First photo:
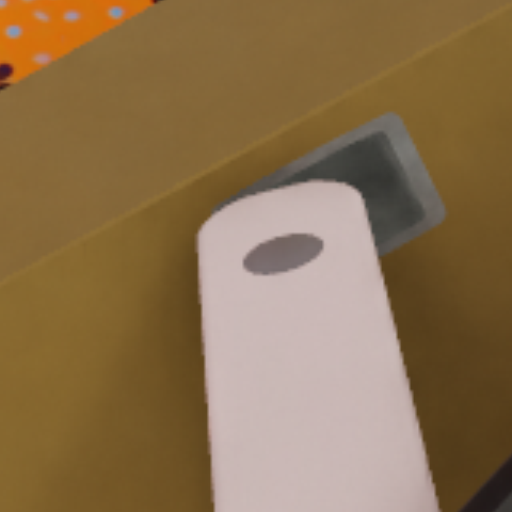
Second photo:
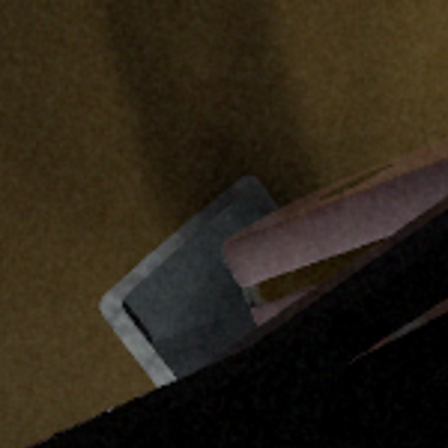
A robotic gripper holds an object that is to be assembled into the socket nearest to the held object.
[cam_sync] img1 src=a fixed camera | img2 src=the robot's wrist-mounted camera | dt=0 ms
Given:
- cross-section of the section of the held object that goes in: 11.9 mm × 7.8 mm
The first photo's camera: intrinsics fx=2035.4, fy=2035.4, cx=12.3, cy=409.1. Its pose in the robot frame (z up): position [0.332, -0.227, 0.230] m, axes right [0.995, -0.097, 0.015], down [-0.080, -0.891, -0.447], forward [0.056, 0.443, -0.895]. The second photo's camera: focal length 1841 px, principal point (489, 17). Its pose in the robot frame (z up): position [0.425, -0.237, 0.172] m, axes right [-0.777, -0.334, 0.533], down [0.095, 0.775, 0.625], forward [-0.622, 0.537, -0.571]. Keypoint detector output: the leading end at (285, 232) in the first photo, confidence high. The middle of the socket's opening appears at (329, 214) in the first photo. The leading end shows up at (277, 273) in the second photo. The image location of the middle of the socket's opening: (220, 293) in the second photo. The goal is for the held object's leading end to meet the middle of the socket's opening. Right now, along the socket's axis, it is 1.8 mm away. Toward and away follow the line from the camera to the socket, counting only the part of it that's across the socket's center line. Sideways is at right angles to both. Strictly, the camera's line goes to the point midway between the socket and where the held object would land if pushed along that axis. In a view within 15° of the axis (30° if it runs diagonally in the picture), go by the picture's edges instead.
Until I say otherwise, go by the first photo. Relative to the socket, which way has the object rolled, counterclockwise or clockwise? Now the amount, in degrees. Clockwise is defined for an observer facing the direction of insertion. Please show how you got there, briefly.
Across its leading end, its midline runs from (226, 248) to (345, 217)
Matched to the socket, that would run from (230, 258) to (341, 206)
So it's rolled about 12° clockwise
Final answer: Clockwise, 12°

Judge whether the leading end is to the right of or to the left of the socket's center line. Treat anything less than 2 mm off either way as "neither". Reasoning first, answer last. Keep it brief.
Leading end at (285, 232), socket at (329, 214)
Gap along the axis ≈ 1.8 mm
Pushed straight in, it lands at (280, 222)
Its miss has a component of 46.9 px left
Scale that way ≈ 13.88 px/mm
Offset = 46.9 / 13.88 = 3.4 mm
Final answer: Left

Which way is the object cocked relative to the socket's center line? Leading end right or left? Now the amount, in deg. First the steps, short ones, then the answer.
Leading end at (285, 232)
30 mm back along its center line: (318, 446)
If it were straight, that would be at (388, 440)
The difference has a component of 64.7 px left
At about 16.95 px/mm, that's 64.7 / 16.95 = 3.8 mm
Its tail end leans asin(3.8 / 30) = 7° that way, so its leading end points right
Final answer: Right, 7°
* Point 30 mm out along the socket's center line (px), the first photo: (440, 414)
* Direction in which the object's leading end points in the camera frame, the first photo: [0.05, -0.50, 0.87]
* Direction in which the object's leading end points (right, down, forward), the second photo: [-0.68, 0.31, 0.67]
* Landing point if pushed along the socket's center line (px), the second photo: (264, 278)
